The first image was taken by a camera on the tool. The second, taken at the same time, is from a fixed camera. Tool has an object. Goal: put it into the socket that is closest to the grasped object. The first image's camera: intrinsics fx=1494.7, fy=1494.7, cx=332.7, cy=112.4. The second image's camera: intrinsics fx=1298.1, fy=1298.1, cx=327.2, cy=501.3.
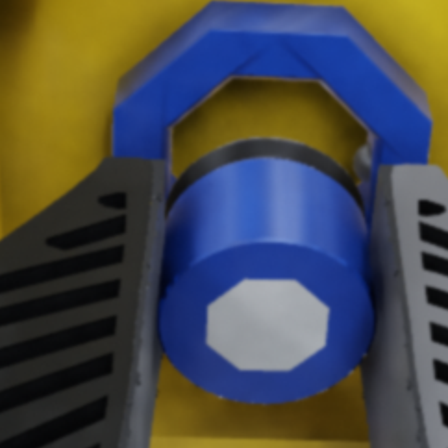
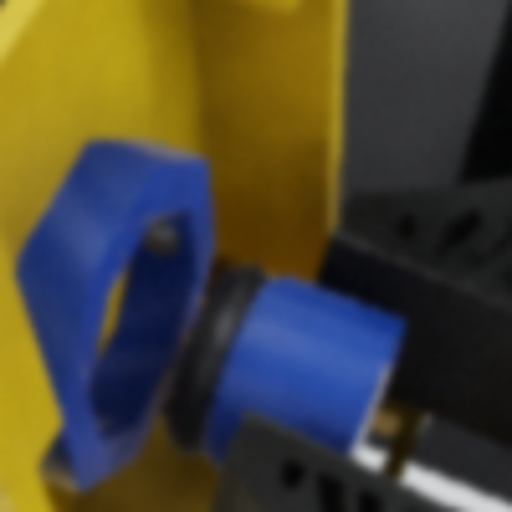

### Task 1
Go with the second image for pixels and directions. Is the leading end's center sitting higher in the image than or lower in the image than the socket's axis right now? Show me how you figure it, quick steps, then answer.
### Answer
Leading end at (200, 352), socket at (145, 327)
Gap along the axis ≈ 6.8 mm
Pushed straight in, it lands at (142, 333)
Its miss has a component of 6.7 px down in the image
Scale that way ≈ 9.26 px/mm
Offset = 6.7 / 9.26 = 0.7 mm
Answer: lower

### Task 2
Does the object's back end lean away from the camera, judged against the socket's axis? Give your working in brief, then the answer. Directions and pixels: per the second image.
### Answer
If it were straight, the object would be seen about 74° from end-on
It's seen about 79° from end-on
Its back end leans 79 - 74 = 5° away from the camera, so its leading end points towards the camera
Answer: yes

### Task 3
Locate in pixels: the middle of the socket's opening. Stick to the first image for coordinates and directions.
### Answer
(269, 174)

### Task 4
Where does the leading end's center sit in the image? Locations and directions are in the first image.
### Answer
(264, 207)

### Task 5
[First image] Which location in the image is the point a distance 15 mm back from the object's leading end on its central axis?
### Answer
(266, 296)

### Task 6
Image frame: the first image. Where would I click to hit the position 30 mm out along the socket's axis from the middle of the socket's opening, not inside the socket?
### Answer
(273, 330)

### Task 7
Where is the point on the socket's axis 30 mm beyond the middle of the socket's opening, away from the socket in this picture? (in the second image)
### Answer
(405, 414)

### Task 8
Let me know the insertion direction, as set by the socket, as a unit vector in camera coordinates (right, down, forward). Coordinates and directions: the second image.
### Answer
[-0.93, -0.33, 0.15]

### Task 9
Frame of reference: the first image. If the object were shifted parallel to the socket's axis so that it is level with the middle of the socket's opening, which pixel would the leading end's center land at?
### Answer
(263, 177)
